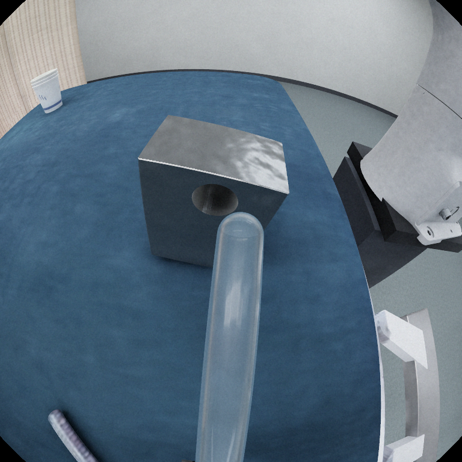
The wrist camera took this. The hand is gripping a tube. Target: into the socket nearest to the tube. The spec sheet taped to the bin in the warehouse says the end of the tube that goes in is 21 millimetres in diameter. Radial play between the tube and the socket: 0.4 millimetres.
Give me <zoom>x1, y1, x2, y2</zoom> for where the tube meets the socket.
<zoom>140, 160, 380, 400</zoom>
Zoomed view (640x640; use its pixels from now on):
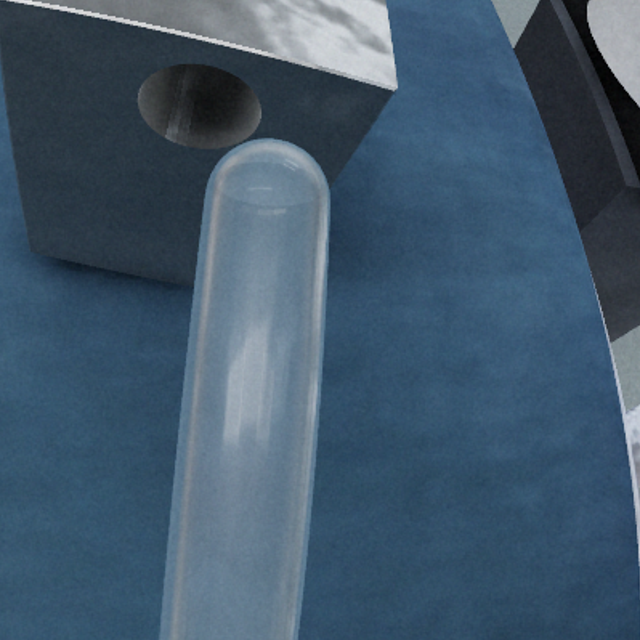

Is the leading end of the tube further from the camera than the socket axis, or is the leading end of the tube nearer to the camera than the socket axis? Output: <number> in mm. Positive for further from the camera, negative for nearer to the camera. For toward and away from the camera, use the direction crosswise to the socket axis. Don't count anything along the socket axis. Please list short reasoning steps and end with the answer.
Leading end at (271, 145), socket at (198, 109)
Gap along the axis ≈ 3.7 mm
Pushed straight in, it lands at (273, 129)
Its miss has a component of 9.7 px further from the camera
Scale that way ≈ 3.73 px/mm
Offset = 9.7 / 3.73 = 2.6 mm
So: 2.6

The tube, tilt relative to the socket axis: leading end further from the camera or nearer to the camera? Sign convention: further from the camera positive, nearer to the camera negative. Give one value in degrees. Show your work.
If it were straight, the tube would be seen about 51° from end-on
It's seen about 63° from end-on
Its back end leans 63 - 51 = 12° further from the camera, so its leading end points nearer to the camera
So: -12

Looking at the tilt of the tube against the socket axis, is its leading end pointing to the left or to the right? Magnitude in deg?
Left, 1 degree
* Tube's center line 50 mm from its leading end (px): (247, 443)
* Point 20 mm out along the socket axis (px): (180, 205)
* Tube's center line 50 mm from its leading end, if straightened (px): (245, 439)
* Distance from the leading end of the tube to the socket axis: 13.7 mm
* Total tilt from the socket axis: 12 degrees
